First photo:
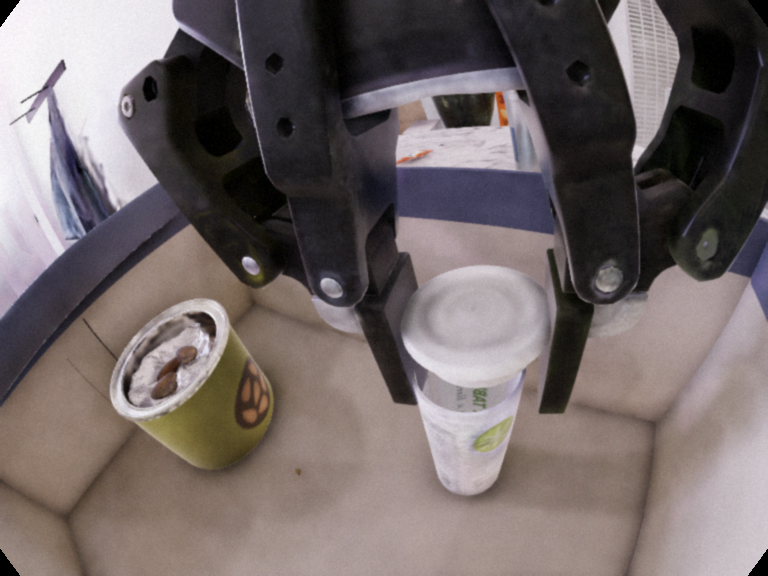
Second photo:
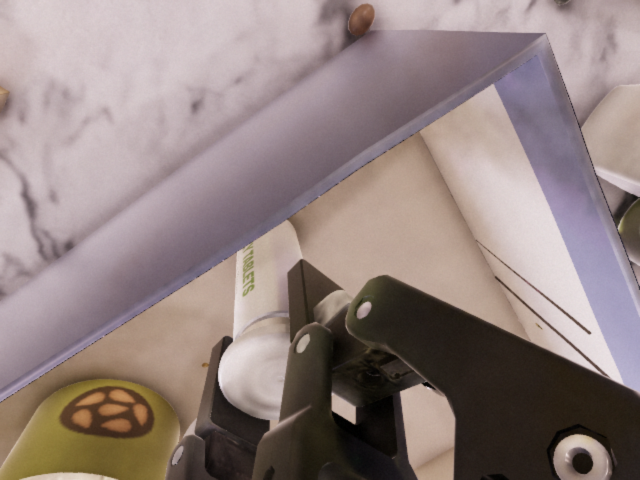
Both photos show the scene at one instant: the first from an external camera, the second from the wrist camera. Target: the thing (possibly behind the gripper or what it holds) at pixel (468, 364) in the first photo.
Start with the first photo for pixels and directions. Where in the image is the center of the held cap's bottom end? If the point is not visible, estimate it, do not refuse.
[479, 341]

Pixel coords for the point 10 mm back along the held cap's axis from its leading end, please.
[476, 311]

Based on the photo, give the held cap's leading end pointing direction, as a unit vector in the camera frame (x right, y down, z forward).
[0.26, 0.79, 0.56]

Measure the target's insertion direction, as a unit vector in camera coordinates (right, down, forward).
[0.21, 0.76, 0.61]

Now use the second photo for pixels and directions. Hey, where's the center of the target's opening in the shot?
[279, 348]

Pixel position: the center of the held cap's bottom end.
[280, 352]

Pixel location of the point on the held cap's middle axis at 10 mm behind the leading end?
[280, 376]

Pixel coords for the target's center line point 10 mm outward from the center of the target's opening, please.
[281, 369]

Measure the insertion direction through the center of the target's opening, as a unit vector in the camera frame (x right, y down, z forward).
[-0.16, -0.43, 0.89]

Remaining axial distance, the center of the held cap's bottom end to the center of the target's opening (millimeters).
6 mm

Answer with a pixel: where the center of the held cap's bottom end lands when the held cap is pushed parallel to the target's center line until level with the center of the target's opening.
[278, 339]

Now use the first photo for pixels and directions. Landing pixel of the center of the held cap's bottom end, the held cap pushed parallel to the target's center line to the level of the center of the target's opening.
[479, 357]

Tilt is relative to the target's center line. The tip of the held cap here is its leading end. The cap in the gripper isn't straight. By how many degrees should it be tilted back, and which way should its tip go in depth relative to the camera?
3°, tip away from the camera

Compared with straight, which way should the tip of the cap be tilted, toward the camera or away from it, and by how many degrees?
Away from the camera, 3°

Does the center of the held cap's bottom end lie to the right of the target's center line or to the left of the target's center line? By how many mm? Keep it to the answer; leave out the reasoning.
Right, 3 mm

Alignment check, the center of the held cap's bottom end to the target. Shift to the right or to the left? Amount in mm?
Left, 3 mm

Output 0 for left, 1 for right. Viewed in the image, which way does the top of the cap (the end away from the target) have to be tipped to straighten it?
1

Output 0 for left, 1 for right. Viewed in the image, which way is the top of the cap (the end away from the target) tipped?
0

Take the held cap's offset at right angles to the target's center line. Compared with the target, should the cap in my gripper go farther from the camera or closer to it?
It should go closer to the camera.

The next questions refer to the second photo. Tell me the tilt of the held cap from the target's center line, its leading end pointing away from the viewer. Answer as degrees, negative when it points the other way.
-1

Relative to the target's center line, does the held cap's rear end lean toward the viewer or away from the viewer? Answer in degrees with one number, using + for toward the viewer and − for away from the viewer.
-1
